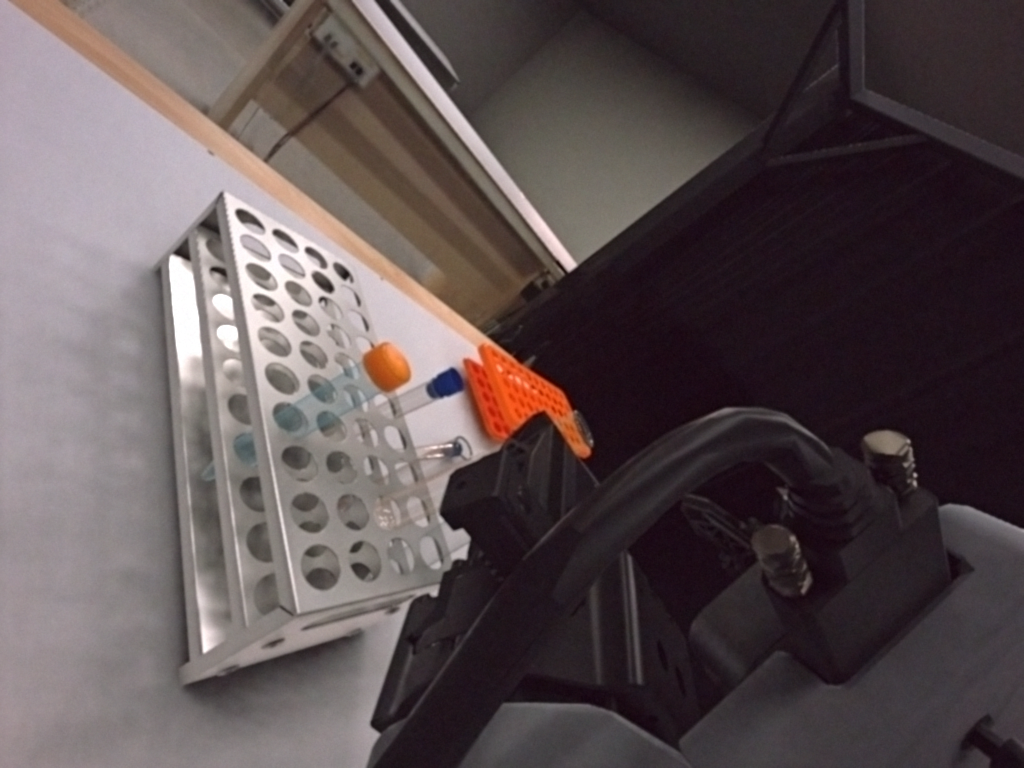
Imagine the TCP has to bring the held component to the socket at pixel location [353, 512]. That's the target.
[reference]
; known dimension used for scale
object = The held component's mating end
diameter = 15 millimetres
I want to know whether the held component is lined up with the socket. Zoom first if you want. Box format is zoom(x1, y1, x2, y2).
zoom(300, 460, 480, 640)
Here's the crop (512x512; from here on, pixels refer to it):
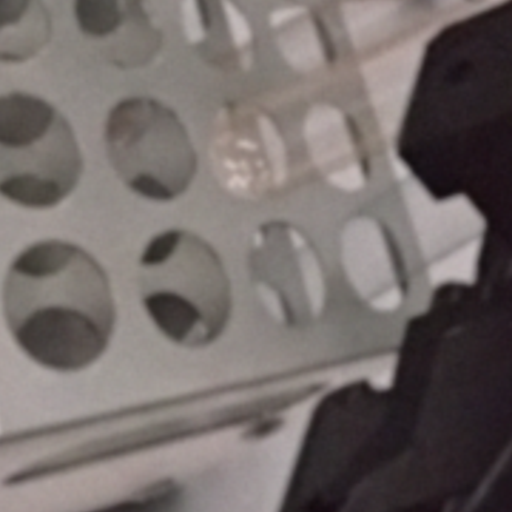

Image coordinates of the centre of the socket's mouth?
(151, 148)

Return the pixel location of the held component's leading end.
(222, 164)

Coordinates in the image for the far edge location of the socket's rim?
(185, 127)

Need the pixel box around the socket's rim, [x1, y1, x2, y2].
[104, 96, 195, 201]

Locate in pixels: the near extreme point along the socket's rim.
(114, 170)

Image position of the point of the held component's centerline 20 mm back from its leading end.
(326, 119)

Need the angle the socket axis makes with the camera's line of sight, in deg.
48

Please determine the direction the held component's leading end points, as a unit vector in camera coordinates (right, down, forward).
[-0.86, 0.42, 0.28]

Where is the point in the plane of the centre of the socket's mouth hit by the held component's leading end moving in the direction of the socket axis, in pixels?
(147, 211)

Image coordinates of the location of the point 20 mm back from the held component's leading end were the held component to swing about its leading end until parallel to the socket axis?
(316, 106)

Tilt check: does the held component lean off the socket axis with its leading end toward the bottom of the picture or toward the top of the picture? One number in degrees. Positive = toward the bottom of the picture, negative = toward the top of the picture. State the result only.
-7

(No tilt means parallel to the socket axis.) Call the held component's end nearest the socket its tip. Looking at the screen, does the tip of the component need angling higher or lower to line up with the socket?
Lower

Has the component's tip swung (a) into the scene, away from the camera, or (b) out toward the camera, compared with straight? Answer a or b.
b

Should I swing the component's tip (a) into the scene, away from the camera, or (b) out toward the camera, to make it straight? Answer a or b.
a

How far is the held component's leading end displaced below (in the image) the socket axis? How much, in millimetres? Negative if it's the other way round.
8.2

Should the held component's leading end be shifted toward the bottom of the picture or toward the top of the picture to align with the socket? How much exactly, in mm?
8.2 mm up

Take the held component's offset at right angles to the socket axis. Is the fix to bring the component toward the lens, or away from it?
Away from the lens, 7.8 mm.

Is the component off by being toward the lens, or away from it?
Toward the lens, 7.8 mm.
